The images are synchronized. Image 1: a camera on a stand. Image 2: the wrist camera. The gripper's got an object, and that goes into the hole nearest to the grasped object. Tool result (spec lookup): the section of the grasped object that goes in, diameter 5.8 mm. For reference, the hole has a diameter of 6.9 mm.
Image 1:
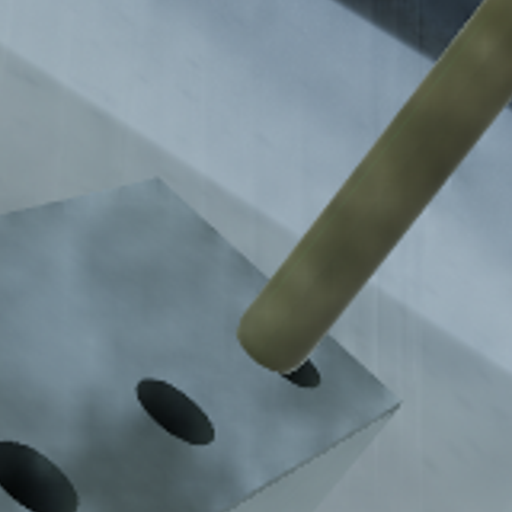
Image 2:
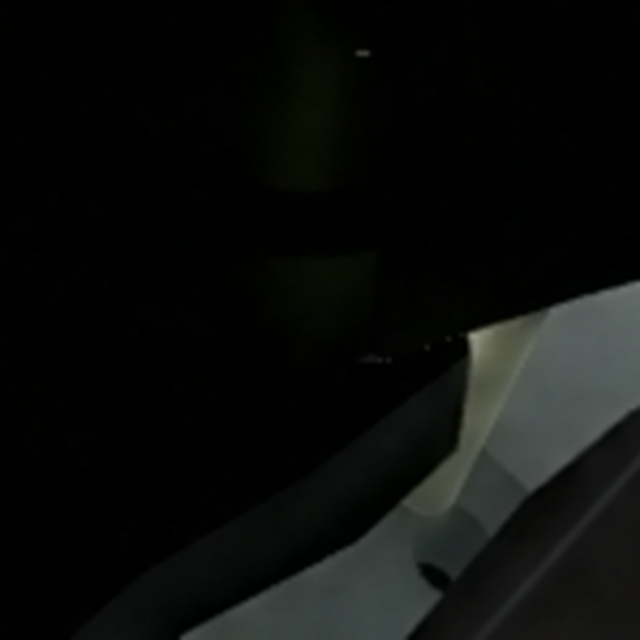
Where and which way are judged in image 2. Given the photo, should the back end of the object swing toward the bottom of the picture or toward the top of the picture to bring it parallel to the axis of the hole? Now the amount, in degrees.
0°

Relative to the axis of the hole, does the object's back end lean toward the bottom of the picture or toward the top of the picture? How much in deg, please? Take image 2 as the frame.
0°

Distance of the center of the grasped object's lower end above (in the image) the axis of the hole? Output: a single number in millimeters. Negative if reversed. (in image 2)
4.3
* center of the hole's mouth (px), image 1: (175, 411)
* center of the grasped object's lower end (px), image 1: (260, 354)
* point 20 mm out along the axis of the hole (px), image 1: (334, 208)
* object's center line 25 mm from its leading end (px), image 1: (462, 97)
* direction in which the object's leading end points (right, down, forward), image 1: [-0.56, 0.77, 0.31]
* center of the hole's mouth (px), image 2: (452, 550)
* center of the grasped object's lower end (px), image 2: (425, 482)
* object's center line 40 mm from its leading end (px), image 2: (471, 378)
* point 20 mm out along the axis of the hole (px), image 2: (476, 504)
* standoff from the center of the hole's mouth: 5.9 mm
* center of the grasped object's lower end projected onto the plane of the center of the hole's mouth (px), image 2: (419, 496)
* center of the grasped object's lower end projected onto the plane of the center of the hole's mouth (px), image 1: (216, 411)
